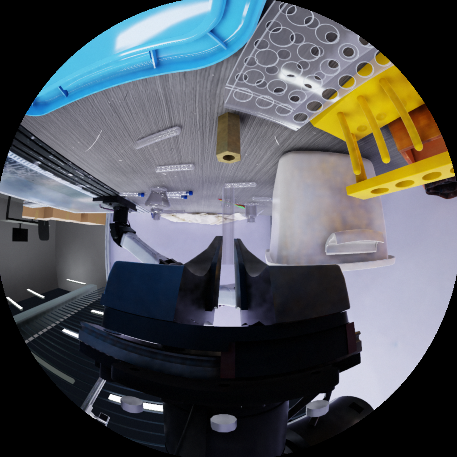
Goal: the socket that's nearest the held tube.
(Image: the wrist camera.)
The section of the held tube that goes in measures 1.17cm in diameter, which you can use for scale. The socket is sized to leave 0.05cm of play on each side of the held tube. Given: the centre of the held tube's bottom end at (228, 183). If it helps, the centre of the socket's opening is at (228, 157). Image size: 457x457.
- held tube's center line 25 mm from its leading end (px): (228, 207)
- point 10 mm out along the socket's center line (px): (228, 166)
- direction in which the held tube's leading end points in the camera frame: [0.01, -0.99, 0.11]
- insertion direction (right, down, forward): [0.01, -1.00, 0.07]
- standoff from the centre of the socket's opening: 29 mm
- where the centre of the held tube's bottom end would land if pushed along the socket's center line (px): (228, 158)
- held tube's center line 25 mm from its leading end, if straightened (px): (228, 208)
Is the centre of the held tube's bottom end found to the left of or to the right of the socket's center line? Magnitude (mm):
0 mm
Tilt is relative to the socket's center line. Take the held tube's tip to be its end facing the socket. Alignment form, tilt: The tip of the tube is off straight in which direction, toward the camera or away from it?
The tip is off straight by 3° away from the camera.
